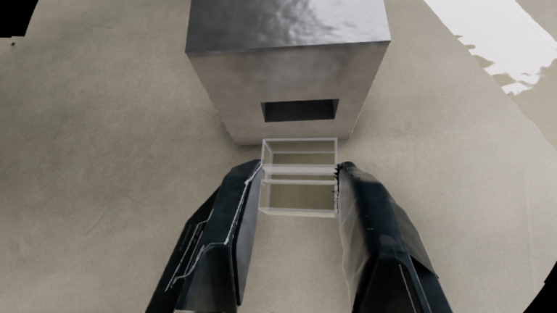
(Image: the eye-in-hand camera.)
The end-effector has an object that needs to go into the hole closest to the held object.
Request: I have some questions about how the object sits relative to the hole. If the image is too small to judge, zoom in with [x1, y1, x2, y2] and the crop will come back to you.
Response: [250, 60, 420, 230]
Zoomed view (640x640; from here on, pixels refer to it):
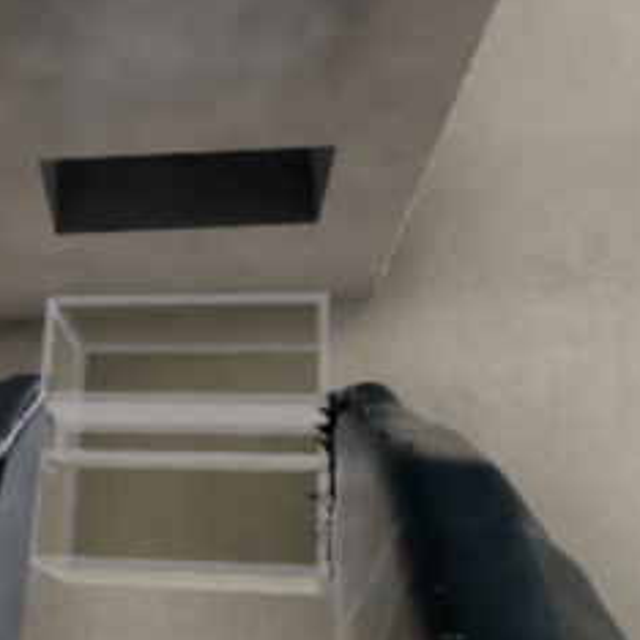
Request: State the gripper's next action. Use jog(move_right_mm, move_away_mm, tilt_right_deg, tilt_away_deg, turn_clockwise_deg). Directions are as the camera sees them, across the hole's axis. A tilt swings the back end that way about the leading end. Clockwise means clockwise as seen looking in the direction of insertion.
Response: jog(-0.1, -4.5, 5, -2, 7)
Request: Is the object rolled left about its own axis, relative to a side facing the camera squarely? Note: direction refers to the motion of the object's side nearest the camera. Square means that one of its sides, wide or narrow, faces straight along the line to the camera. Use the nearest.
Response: Yes
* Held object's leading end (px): (193, 321)
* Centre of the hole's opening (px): (186, 193)
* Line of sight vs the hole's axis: 61°
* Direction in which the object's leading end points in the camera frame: [0.07, -0.95, 0.31]
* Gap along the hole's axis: 13.2 mm
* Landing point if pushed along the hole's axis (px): (188, 213)
